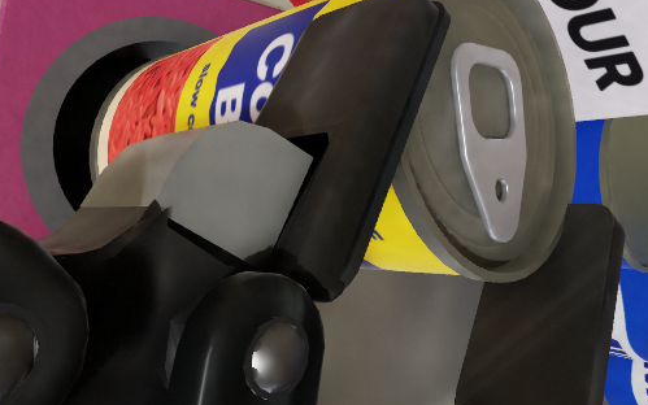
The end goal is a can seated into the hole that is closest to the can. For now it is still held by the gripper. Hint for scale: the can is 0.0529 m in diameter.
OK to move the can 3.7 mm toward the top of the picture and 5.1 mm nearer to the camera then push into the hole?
No. Swing the can's back end 5° nearer to the camera, pivoting on its leading end. Then make that move, and push it straight in.
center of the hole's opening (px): (168, 143)
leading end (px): (195, 154)
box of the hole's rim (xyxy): [53, 41, 259, 250]
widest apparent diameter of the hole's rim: 210 px
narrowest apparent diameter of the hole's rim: 206 px
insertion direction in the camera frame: [-0.68, 0.13, 0.72]
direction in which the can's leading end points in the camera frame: [-0.74, 0.15, 0.66]
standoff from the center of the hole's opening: 3.6 mm
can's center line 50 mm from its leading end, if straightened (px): (307, 142)
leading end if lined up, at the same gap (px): (174, 142)
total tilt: 5°
